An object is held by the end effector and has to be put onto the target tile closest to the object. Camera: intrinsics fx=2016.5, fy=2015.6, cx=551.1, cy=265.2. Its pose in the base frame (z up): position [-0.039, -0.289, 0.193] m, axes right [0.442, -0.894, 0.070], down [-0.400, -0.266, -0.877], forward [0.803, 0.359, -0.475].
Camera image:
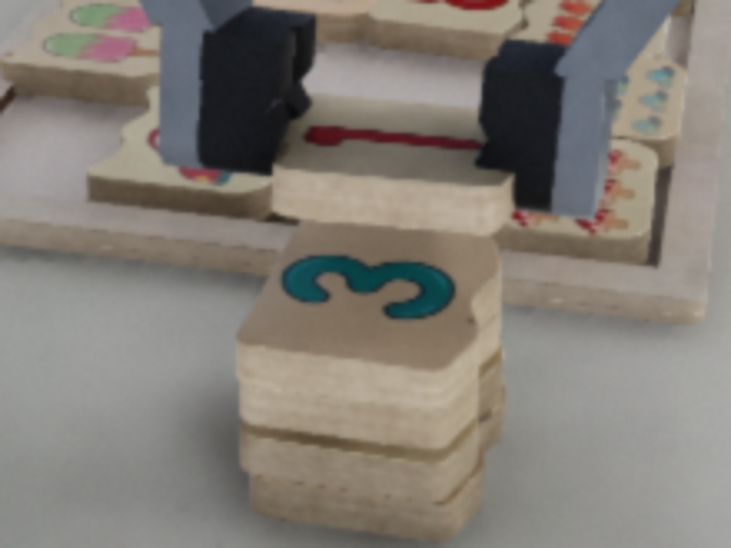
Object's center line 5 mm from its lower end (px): (401, 144)
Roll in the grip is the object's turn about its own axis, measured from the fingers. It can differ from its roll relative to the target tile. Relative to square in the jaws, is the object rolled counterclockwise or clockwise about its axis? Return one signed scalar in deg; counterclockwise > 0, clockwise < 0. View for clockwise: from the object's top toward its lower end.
+9
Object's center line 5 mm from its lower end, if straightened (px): (399, 146)
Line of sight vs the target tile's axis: 61°
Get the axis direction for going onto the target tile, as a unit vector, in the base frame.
[0.00, 0.00, -1.00]
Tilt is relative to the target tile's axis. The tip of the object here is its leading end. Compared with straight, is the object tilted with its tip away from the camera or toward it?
It's tilted with its tip toward the camera.
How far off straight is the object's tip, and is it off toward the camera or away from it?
10°, toward the camera
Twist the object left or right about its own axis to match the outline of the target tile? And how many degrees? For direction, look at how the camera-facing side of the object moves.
Left, 9°
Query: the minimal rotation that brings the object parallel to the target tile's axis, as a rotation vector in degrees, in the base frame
[3, -9, 0]
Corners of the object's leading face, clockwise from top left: (295, 135), (510, 154), (515, 238), (268, 217)
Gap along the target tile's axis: 13.9 mm
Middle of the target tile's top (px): (379, 287)
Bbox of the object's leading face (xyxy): [268, 135, 515, 238]
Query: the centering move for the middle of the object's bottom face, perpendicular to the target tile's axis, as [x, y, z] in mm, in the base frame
[-2.1, 1.0, 0.0]
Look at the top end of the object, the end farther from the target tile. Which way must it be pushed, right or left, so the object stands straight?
Left
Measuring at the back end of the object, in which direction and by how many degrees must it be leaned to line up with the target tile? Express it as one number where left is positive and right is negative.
+2°
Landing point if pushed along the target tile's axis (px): (394, 282)
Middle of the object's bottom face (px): (398, 183)
